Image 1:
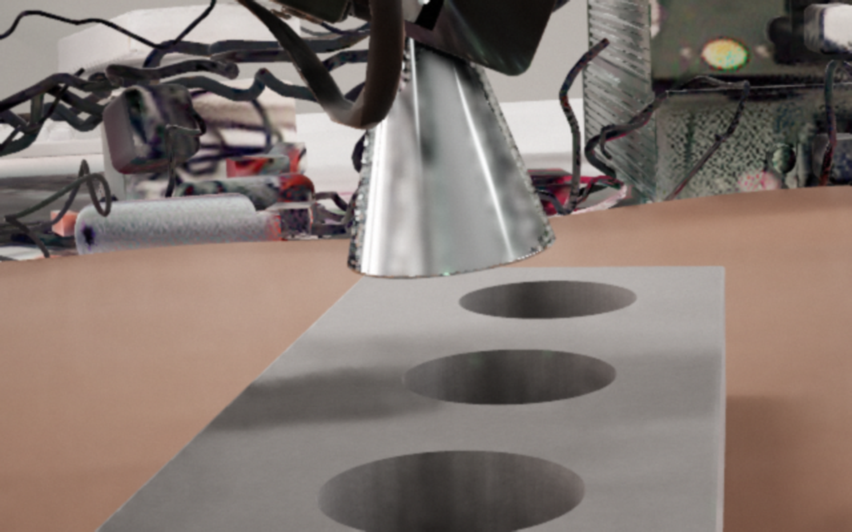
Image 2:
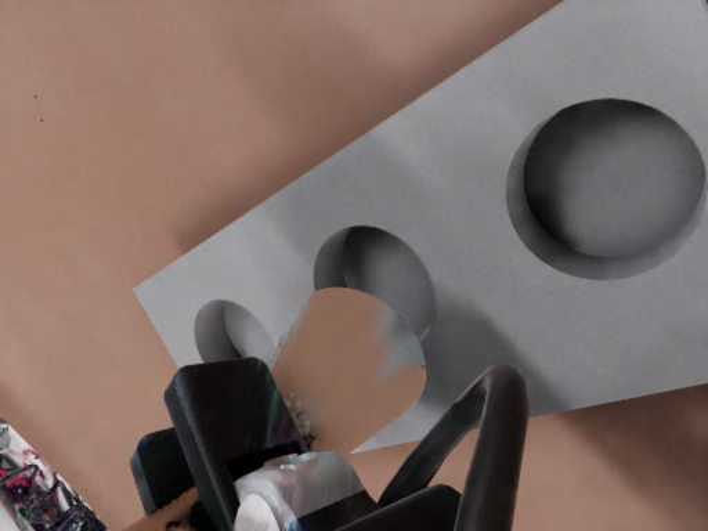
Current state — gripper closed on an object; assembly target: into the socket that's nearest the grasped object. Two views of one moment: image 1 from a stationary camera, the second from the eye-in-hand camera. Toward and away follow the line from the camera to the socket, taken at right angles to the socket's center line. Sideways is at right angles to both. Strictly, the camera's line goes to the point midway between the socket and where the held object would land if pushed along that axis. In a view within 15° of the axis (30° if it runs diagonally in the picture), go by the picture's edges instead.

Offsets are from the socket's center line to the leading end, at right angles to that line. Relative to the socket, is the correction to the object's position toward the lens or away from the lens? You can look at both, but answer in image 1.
Away from the lens

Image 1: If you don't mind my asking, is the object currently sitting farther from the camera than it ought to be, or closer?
closer

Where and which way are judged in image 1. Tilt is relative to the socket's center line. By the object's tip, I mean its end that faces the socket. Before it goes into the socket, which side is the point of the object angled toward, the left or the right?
It's angled toward the right.

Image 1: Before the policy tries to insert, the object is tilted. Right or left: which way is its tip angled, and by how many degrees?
Right, 5 degrees

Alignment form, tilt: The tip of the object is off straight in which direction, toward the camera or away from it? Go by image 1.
The tip is off straight by 2° away from the camera.

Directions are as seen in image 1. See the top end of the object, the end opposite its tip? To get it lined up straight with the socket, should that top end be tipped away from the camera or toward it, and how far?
Away from the camera, 2 degrees.

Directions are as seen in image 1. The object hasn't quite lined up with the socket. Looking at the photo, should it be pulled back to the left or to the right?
It should be pulled back to the right.

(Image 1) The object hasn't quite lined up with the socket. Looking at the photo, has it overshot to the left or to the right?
It has overshot to the left.

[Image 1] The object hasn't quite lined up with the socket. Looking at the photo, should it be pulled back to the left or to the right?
It should be pulled back to the right.
